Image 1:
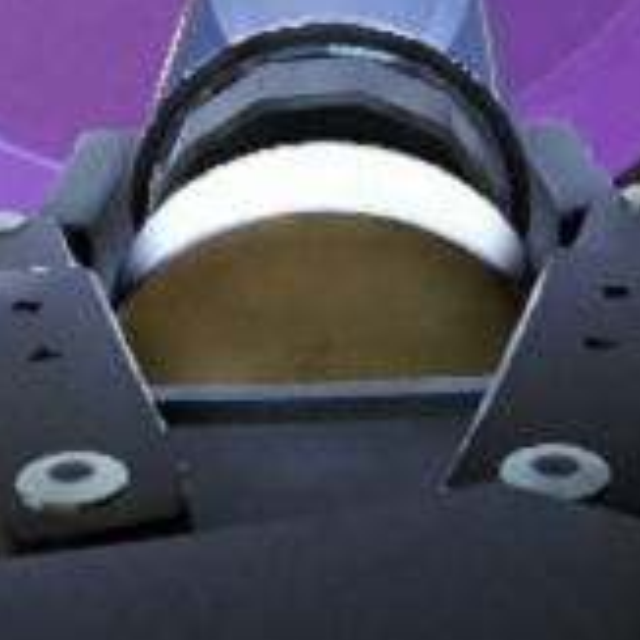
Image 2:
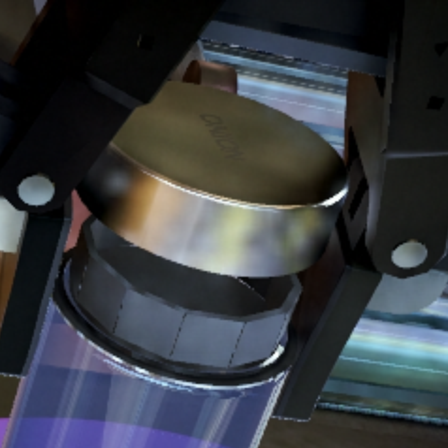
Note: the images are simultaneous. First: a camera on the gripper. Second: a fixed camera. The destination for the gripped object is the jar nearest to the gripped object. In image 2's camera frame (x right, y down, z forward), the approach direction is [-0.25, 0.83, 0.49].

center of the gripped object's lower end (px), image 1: (326, 339)
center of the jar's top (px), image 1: (328, 259)
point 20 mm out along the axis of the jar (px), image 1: (322, 369)
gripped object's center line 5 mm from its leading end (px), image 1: (326, 367)
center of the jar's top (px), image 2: (192, 255)
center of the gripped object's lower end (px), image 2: (200, 205)
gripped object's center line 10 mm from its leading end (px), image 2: (217, 152)
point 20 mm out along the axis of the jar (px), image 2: (229, 148)
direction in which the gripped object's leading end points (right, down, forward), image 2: [-0.24, 0.83, 0.50]
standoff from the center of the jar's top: 6.5 mm
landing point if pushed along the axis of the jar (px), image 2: (188, 238)
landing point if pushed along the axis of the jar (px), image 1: (328, 305)
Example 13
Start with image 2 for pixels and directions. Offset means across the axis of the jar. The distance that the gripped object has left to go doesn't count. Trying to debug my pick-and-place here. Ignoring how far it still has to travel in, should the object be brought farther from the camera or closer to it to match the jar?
Closer
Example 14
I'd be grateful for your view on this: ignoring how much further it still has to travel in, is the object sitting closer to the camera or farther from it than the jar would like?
farther
